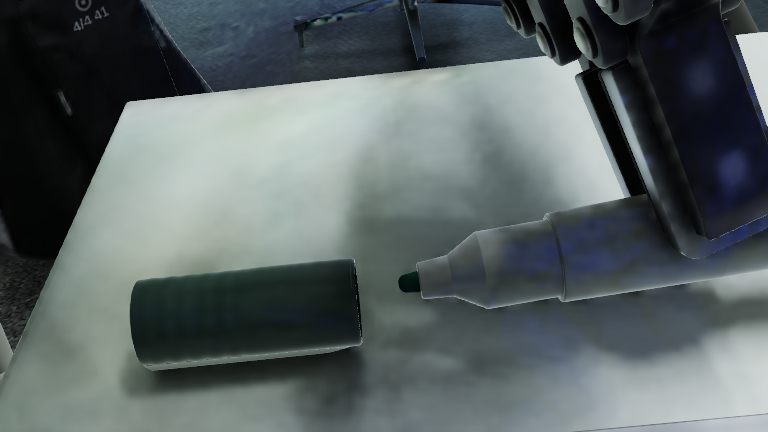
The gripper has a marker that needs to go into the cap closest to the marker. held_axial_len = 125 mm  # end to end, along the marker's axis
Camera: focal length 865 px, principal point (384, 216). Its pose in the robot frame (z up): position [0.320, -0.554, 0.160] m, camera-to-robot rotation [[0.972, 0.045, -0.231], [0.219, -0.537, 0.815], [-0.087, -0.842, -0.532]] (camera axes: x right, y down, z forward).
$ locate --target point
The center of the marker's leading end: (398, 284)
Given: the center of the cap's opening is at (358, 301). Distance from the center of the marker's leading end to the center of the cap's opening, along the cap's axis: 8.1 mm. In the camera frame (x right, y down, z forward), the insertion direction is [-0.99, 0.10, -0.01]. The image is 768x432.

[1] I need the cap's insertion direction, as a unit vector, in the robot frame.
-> [-0.96, -0.28, 0.01]
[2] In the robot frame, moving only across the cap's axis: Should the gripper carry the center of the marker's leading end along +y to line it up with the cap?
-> Yes
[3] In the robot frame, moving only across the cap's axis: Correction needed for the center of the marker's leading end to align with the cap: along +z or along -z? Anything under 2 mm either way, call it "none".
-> -z
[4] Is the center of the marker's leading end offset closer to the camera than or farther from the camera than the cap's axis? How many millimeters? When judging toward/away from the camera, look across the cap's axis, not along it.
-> Unclear from this view: somewhere between 15.0 mm closer and 9.0 mm farther. I'd look again from closer, or from another side.
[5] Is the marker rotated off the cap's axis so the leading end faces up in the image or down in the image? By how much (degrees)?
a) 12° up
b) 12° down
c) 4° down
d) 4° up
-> c
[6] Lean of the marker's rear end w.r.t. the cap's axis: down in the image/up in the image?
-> Up
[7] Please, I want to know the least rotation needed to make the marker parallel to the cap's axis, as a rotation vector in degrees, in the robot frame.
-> [-1, 4, -2]
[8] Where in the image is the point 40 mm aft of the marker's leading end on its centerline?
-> (604, 249)
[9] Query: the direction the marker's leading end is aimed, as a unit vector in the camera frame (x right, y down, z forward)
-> [-0.99, 0.17, 0.01]
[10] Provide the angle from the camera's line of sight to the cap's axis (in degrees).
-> 88°
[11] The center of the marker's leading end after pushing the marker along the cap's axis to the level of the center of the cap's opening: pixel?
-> (356, 288)
